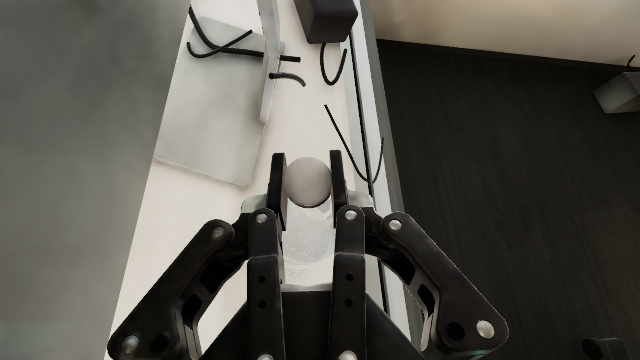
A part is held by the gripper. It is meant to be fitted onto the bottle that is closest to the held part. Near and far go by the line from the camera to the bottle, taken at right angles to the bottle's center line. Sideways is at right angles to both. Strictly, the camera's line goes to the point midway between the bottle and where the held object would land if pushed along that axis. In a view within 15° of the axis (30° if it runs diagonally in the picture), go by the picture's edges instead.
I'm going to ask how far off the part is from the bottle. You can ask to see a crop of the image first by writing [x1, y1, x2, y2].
[240, 140, 360, 260]
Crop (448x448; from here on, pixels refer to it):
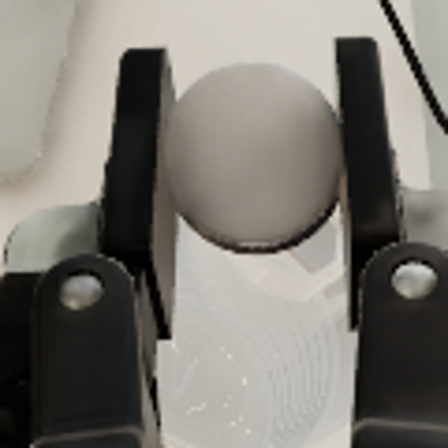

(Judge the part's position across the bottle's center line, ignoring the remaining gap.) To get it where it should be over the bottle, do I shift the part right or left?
right

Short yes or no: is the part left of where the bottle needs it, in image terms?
Yes

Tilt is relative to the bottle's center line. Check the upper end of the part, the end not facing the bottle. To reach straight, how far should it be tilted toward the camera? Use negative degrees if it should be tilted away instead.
-19°

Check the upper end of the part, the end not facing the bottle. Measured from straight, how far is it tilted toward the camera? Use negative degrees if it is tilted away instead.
19°

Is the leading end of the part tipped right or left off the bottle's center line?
right

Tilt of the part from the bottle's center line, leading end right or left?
right

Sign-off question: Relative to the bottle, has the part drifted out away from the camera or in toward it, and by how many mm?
Out away from the camera, 1.1 mm

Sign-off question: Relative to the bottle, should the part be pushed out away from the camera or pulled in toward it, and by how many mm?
In toward the camera, 1.1 mm
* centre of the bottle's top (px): (301, 216)
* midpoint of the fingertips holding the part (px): (252, 82)
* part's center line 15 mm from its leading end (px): (252, 151)
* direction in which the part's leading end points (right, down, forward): [0.00, 0.13, 0.99]
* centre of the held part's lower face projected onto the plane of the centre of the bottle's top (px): (249, 179)
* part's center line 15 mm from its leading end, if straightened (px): (275, 126)
